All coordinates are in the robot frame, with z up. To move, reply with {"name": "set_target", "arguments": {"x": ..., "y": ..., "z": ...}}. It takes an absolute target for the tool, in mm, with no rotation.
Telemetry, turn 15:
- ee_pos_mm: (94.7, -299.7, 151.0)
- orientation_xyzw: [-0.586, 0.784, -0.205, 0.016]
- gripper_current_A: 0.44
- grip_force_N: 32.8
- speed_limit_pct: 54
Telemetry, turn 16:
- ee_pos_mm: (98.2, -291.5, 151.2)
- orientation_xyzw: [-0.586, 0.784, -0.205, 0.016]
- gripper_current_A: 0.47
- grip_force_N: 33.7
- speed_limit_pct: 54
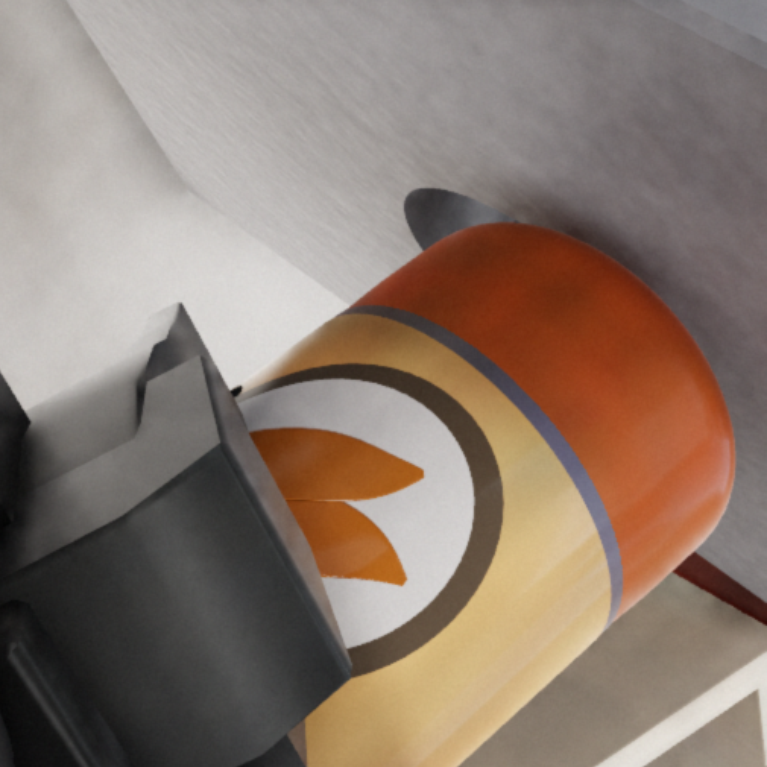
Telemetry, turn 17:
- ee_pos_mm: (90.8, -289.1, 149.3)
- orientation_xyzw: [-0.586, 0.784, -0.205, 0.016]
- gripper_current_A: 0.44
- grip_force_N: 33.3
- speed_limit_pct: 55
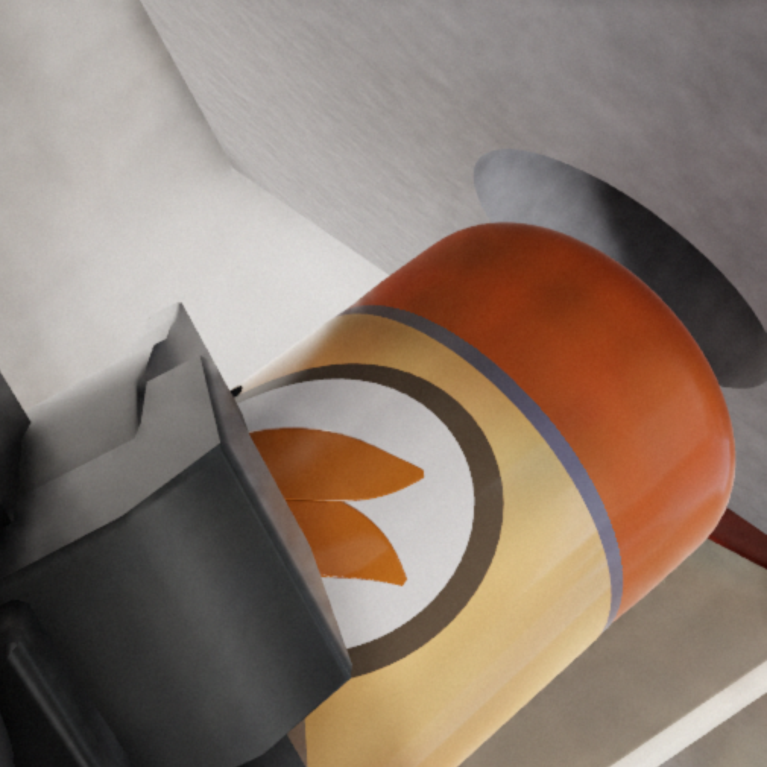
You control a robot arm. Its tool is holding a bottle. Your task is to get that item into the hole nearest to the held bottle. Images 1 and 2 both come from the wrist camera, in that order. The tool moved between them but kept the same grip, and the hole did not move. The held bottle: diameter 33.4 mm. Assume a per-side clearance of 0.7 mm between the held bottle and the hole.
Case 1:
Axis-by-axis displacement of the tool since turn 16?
(-7.4, 2.4, -1.9)

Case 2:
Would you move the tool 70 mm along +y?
{"name": "set_target", "arguments": {"x": 90.8, "y": -219.1, "z": 149.3}}
